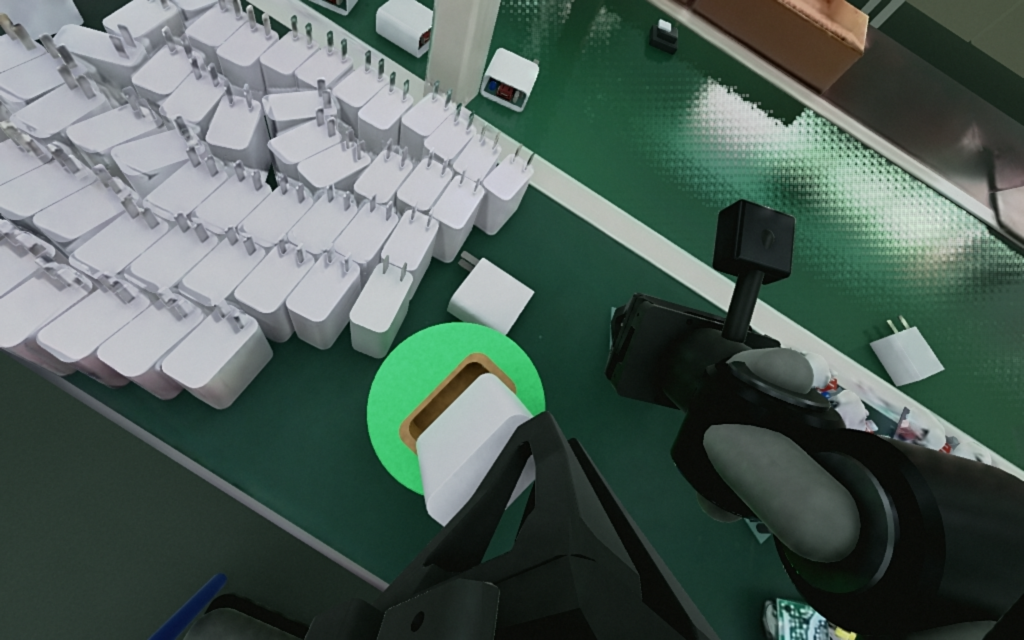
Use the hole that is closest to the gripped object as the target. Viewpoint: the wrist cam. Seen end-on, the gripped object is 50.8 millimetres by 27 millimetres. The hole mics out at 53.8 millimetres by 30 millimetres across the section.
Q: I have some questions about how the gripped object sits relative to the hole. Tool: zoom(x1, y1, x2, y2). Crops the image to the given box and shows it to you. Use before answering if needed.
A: zoom(370, 310, 570, 510)
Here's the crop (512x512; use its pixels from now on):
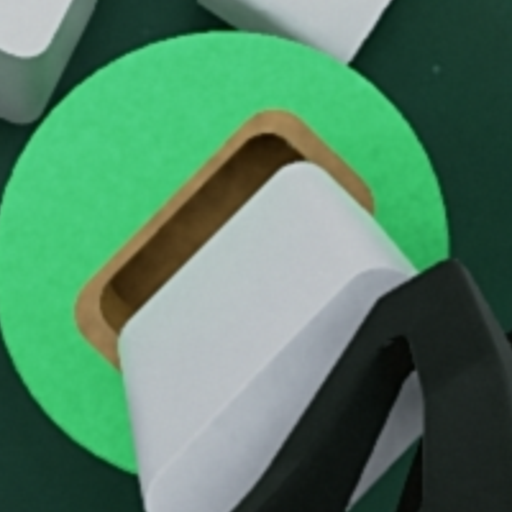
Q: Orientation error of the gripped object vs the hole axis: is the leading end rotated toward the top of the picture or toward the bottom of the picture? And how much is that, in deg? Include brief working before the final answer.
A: Leading end at (252, 290)
30 mm back along its center line: (286, 364)
If it were straight, that would be at (264, 327)
The difference has a component of 39.7 px toward the bottom of the picture
At about 6.21 px/mm, that's 39.7 / 6.21 = 6.4 mm
Its rear end leans asin(6.4 / 30) = 12° that way, so its leading end points toward the top of the picture
Final answer: 12 degrees up
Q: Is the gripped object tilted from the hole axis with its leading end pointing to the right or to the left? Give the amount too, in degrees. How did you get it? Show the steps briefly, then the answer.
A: Leading end at (252, 290)
30 mm back along its center line: (286, 364)
If it were straight, that would be at (264, 327)
The difference has a component of 22.5 px to the right
At about 6.16 px/mm, that's 22.5 / 6.16 = 3.7 mm
Its rear end leans asin(3.7 / 30) = 7° that way, so its leading end points to the left
Final answer: 7 degrees left
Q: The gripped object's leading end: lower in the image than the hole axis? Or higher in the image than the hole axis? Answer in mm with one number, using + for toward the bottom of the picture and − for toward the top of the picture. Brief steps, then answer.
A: Leading end at (252, 290), hole at (227, 258)
Gap along the axis ≈ 30.8 mm
Pushed straight in, it lands at (243, 262)
Its miss has a component of 4.4 px toward the bottom of the picture
Scale that way ≈ 4.71 px/mm
Offset = 4.4 / 4.71 = 0.9 mm
Final answer: 0.9
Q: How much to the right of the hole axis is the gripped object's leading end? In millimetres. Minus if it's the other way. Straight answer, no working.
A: 3.4
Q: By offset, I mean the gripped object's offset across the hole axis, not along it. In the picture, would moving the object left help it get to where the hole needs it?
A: Yes
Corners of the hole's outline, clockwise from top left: (267, 119), (364, 215), (187, 401), (85, 303)
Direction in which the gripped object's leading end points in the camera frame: [-0.27, -0.18, 0.94]
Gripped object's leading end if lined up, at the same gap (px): (234, 286)
